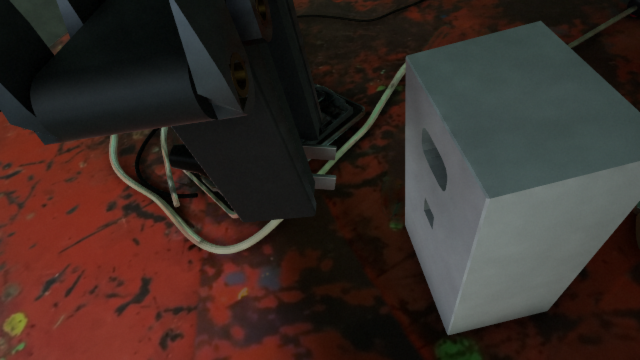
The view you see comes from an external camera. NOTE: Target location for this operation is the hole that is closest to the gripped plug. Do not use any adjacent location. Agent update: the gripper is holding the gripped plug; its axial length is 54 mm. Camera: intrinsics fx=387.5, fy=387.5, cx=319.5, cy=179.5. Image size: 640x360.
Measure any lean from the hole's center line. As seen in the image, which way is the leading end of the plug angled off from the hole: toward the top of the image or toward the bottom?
bottom
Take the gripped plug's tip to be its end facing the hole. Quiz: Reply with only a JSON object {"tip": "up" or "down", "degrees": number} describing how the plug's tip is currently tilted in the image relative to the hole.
{"tip": "down", "degrees": 18}
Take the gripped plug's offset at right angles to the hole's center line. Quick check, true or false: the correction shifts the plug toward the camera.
False
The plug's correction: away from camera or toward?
Away from the camera.
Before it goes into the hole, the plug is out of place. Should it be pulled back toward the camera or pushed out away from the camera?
Pushed out
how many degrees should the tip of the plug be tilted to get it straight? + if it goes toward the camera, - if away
+3°
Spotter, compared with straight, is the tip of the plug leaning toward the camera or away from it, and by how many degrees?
Away from the camera, 3°
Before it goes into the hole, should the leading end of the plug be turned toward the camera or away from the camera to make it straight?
toward
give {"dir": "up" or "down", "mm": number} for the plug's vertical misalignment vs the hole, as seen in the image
{"dir": "up", "mm": 5.3}
